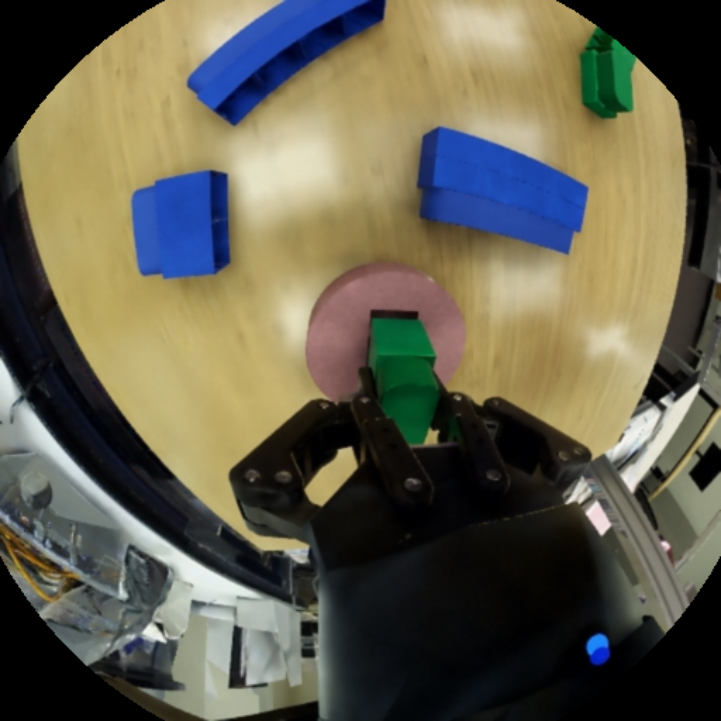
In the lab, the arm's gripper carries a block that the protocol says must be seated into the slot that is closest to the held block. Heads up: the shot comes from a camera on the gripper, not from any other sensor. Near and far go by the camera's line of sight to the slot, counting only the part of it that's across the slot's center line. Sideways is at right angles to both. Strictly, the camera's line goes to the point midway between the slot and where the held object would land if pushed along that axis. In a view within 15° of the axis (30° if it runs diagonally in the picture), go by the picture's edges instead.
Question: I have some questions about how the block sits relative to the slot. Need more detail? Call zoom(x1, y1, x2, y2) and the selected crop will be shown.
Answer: zoom(290, 250, 470, 430)
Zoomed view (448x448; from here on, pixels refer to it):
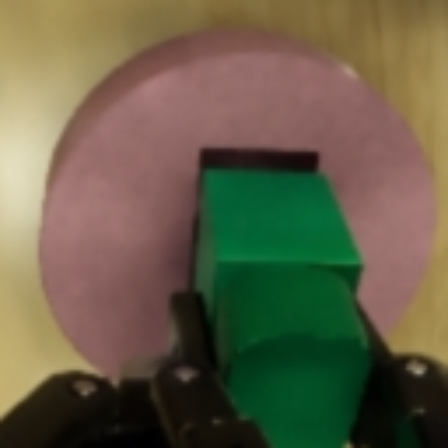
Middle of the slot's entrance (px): (247, 257)
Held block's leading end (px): (252, 274)
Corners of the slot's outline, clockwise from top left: (200, 147), (320, 151), (285, 347), (182, 350)
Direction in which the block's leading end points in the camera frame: [-0.03, -0.60, 0.80]
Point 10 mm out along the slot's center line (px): (254, 276)
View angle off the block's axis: 38°
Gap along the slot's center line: 5.8 mm
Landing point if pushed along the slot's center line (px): (248, 262)
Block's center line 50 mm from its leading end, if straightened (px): (298, 398)

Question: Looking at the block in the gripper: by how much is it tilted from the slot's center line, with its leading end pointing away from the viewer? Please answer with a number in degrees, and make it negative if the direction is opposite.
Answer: -3

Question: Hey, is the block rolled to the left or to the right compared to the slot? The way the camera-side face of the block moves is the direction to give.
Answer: Left

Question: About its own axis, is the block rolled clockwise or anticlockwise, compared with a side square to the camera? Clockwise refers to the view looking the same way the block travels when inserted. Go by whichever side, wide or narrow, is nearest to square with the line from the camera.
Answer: Clockwise

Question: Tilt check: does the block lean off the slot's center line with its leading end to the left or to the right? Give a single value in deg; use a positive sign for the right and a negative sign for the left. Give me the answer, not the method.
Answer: 6
